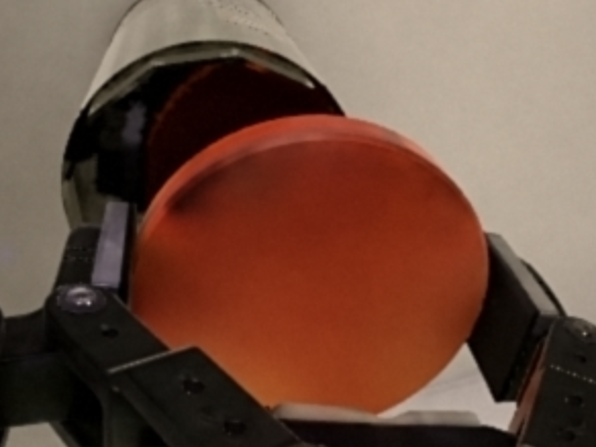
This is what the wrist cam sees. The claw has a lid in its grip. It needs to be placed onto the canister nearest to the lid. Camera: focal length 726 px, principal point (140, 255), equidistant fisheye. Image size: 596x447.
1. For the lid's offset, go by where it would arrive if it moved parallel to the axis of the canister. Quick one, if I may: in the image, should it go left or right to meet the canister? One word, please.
left
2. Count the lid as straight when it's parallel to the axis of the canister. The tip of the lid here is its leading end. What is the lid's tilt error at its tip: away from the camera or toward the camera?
The tip is off by 5.0° toward the camera.
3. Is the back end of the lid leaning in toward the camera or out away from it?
away
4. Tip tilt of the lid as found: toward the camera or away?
As found, the tip is tilted 5.0° toward the camera.
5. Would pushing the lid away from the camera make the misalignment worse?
Yes
